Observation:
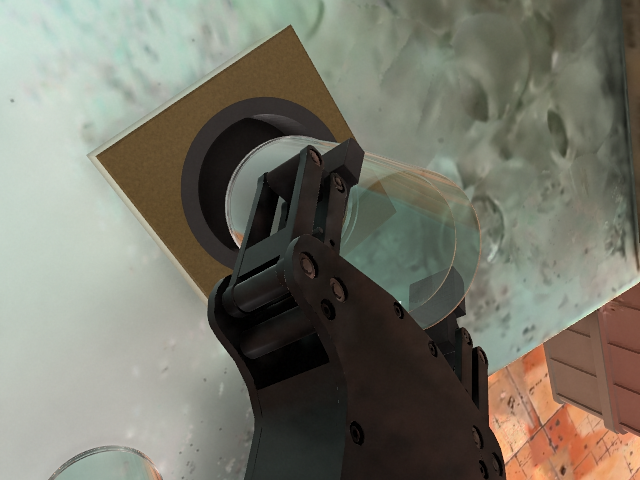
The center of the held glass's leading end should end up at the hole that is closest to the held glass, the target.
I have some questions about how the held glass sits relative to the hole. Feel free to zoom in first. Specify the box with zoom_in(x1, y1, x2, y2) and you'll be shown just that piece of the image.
zoom_in(110, 0, 500, 390)
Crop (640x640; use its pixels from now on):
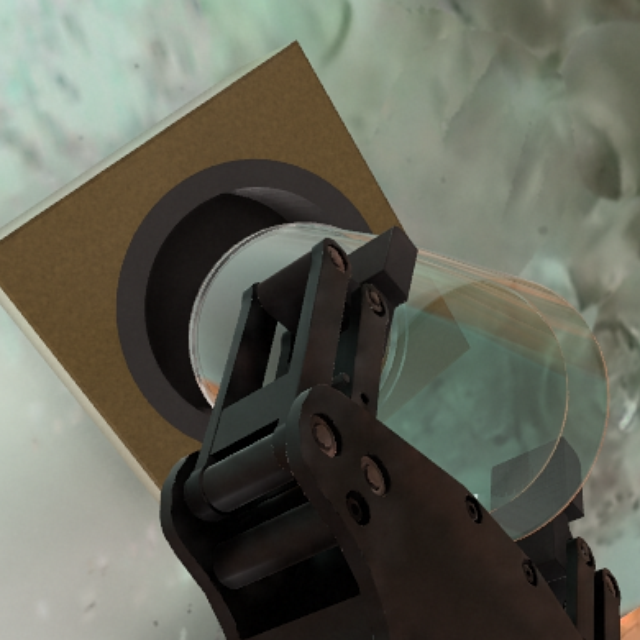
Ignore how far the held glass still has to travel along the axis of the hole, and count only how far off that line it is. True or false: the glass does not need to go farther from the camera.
True
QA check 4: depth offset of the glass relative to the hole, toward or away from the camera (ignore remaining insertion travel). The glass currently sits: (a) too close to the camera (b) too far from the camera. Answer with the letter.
b
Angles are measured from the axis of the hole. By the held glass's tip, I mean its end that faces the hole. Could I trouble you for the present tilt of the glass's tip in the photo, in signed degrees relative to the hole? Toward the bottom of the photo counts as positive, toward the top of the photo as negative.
-4°
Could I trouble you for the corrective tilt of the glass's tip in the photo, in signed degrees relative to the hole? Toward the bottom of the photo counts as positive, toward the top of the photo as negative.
+4°
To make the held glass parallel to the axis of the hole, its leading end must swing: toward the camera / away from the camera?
toward
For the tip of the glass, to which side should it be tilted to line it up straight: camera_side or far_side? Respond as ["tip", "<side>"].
["tip", "camera_side"]
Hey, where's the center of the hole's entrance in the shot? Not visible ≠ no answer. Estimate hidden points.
(262, 309)
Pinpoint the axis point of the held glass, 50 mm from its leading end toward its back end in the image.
(366, 364)
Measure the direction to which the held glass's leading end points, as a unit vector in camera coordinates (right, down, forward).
[-0.38, -0.20, 0.90]
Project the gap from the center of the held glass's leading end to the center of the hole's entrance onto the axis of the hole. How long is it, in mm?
11 mm
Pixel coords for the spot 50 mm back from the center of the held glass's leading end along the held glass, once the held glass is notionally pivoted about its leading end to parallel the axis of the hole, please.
(380, 353)
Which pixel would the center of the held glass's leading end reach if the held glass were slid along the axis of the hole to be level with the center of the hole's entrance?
(282, 332)
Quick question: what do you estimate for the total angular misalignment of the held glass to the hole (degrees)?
5°
